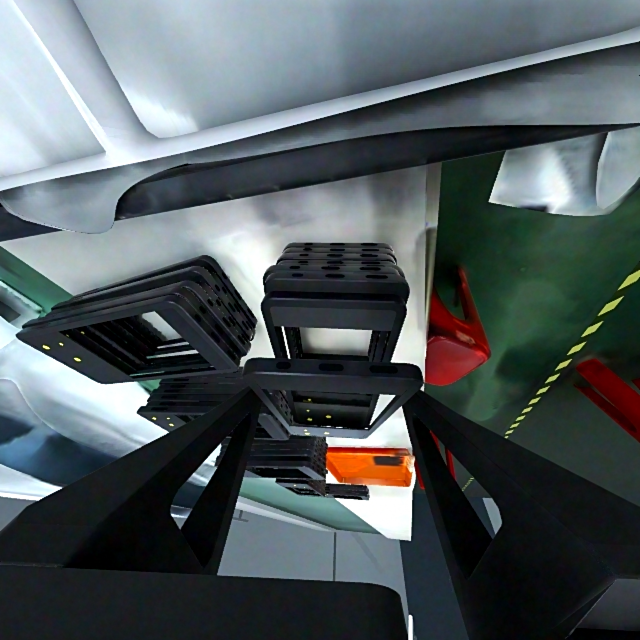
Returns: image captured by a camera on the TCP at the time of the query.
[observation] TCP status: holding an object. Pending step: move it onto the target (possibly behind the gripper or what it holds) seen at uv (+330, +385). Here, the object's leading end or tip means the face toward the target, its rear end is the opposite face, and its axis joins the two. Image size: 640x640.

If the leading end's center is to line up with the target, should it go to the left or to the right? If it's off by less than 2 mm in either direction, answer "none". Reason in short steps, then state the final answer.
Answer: Leading end at [329, 409], target at [330, 385]
Gap along the axis ≈ 15.9 mm
Pushed straight on, it lands at [330, 389]
Its miss has a component of 0.1 px to the left
Scale that way ≈ 1.32 px/mm
Offset = 0.1 / 1.32 = 0.1 mm
So: none

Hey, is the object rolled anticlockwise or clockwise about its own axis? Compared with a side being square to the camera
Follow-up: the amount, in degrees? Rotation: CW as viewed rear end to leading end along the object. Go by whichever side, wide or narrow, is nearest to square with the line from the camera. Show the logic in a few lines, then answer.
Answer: Across its leading end, its midline runs from [277, 406] to [383, 412]
Square to the camera, that would run from [277, 406] to [383, 412]
So it's rolled about 0°
So: 0°

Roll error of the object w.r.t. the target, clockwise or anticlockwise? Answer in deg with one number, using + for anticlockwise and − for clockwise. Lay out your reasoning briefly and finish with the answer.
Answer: Across its leading end, its midline runs from [277, 406] to [383, 412]
Matched to the target, that would run from [277, 407] to [383, 412]
So it's rolled about 1° clockwise
So: -1

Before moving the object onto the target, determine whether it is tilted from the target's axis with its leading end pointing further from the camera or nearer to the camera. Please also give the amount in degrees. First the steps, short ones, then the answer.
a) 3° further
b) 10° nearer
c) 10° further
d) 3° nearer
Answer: Leading end at [329, 409]
10 mm back along its center line: [329, 424]
If it were straight, that would be at [328, 424]
The difference has a component of 1.0 px further from the camera
At about 0.57 px/mm, that's 1.0 / 0.57 = 1.8 mm
Its rear end leans asin(1.8 / 10) = 10° that way, so its leading end points nearer to the camera
So: b

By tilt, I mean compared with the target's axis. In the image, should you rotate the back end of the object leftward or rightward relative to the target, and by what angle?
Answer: Leftward, 2°

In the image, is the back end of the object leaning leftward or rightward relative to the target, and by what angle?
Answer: Rightward, 2°

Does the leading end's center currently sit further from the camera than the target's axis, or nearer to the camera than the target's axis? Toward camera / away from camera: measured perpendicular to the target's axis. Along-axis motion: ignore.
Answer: Further

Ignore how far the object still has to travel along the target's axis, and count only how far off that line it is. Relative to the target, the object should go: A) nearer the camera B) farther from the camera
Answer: A

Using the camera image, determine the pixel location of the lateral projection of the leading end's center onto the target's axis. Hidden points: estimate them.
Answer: [329, 406]

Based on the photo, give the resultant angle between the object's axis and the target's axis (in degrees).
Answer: 10
